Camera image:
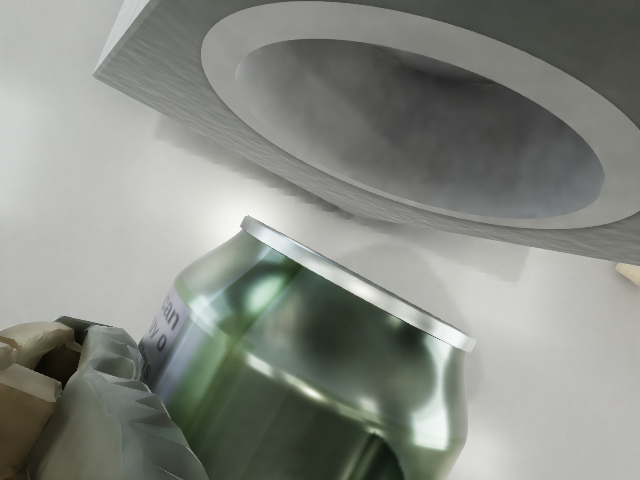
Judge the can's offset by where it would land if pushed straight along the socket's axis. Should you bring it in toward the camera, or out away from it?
In toward the camera
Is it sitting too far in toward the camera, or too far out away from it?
Too far out away from it
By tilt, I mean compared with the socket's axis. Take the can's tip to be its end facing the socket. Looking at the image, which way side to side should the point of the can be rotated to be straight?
Left
